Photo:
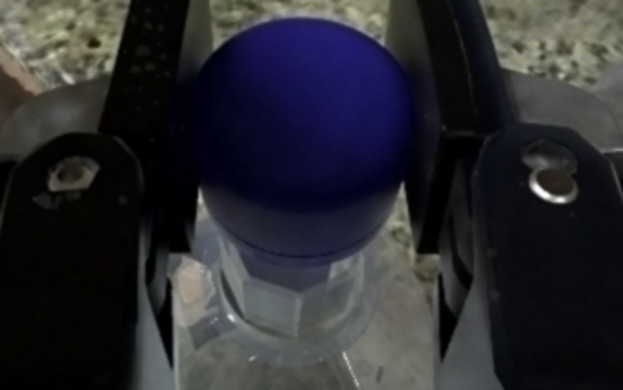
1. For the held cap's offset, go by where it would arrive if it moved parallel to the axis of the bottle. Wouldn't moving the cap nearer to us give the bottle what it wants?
Yes

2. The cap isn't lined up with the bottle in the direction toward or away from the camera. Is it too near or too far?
Too far
